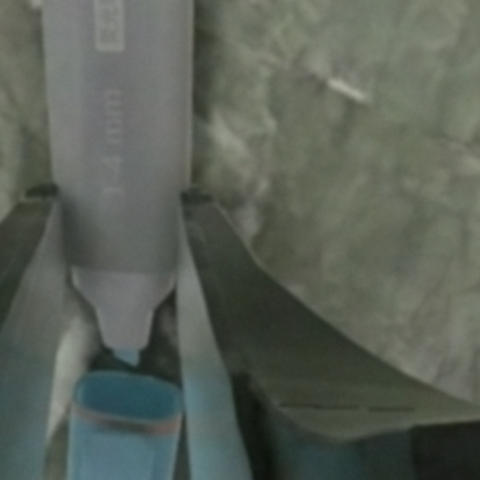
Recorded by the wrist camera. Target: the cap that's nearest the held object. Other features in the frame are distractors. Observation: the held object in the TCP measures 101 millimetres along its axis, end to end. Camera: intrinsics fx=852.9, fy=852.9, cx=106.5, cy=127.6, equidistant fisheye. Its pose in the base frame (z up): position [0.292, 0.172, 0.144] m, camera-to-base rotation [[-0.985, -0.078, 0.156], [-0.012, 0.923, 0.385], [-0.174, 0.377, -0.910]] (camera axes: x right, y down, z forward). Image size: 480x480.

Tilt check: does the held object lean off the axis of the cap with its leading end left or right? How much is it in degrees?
5° right
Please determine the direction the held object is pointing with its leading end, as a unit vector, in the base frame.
[-0.03, 1.00, -0.09]
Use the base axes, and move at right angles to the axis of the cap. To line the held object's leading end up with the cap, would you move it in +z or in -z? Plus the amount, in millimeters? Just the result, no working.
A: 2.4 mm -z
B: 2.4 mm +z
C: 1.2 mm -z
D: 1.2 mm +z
A
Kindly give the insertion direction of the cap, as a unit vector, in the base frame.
[0.05, 1.00, 0.00]
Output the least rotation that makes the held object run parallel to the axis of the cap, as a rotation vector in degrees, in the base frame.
[5, 0, -5]
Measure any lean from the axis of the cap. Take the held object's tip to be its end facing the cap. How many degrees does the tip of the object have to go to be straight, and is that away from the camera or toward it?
5°, toward the camera
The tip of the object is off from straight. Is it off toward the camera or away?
away
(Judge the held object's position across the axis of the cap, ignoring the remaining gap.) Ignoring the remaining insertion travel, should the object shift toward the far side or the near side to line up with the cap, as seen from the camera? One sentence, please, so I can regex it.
It should shift toward the far side.
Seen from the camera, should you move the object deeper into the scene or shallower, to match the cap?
Deeper
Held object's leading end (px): (130,362)
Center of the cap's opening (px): (128,396)
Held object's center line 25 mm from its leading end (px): (128,261)
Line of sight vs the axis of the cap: 49°
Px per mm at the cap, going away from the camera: 3.1
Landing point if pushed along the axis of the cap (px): (126,403)
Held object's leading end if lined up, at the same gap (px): (132,354)
